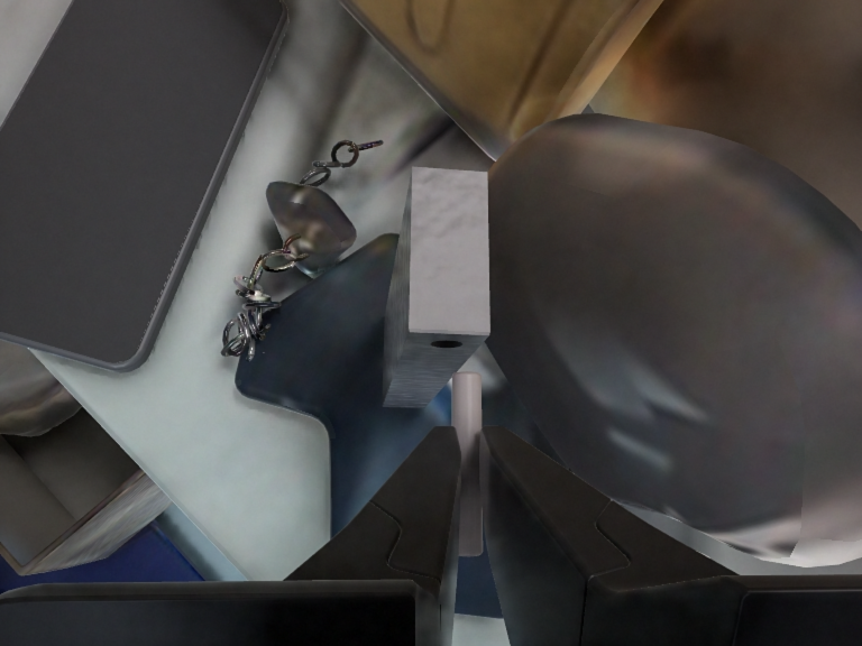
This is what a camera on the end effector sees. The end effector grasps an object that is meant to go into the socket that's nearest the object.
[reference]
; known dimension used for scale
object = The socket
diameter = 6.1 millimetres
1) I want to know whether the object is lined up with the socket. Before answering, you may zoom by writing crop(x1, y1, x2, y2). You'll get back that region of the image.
crop(400, 330, 640, 570)
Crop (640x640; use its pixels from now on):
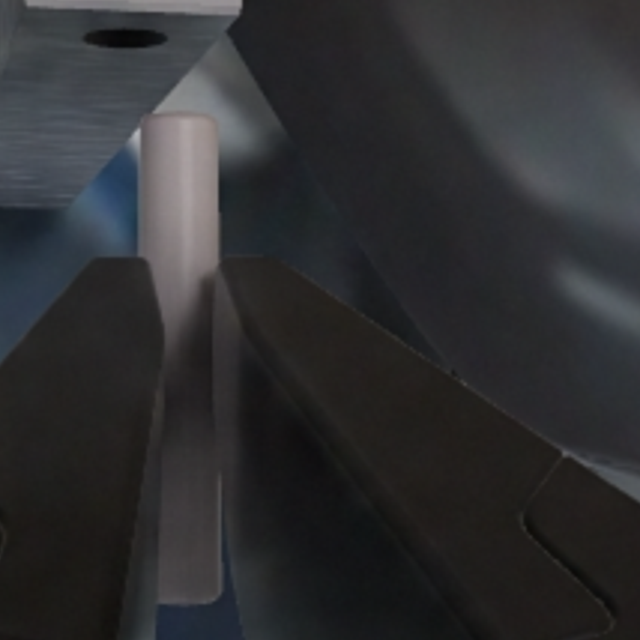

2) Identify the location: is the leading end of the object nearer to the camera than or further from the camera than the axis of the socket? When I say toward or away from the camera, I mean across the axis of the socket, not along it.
further

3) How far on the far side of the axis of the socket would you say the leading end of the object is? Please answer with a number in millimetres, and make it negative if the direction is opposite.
2.2

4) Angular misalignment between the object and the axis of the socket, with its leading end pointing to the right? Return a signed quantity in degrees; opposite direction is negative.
0

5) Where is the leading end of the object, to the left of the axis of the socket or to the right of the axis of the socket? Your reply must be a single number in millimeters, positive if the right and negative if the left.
3.8

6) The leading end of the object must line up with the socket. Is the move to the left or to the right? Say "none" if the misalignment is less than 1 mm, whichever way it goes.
left

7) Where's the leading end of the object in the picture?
(178, 115)

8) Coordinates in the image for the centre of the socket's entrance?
(125, 38)

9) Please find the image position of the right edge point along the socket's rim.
(169, 38)

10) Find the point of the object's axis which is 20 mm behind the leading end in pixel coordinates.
(179, 403)

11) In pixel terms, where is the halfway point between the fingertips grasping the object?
(169, 331)

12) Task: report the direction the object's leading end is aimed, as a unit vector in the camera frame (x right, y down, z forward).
[0.01, -0.98, 0.19]

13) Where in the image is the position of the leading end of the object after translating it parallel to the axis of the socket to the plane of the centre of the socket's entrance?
(178, 45)

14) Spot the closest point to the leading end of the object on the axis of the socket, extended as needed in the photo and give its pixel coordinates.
(124, 109)
